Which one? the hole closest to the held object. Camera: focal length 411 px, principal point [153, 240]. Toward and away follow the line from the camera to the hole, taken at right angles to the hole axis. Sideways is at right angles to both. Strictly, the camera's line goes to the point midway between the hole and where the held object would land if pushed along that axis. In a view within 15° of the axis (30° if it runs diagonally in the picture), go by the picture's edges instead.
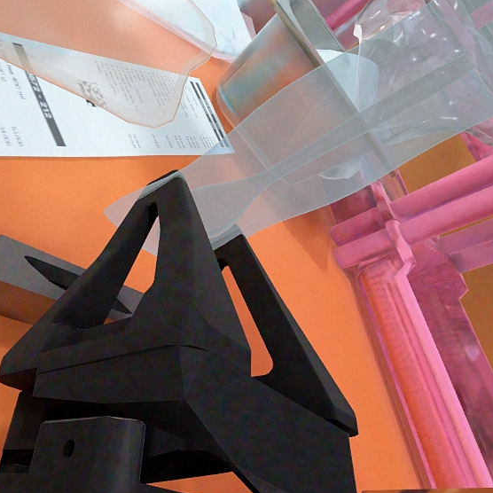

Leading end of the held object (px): [146, 247]
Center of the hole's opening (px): [82, 286]
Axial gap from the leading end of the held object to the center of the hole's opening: 22 mm
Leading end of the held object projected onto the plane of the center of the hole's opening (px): [112, 267]
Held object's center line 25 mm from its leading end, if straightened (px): [191, 219]

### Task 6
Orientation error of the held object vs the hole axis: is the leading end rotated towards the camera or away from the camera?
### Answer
Towards

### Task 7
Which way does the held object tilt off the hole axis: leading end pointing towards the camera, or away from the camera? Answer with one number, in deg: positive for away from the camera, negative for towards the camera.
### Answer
-8.6

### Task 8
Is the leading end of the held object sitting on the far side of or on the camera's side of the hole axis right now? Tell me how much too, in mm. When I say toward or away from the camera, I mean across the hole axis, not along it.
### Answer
19 mm to the far side

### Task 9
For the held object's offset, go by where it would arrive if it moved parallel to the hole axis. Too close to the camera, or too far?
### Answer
Too far.
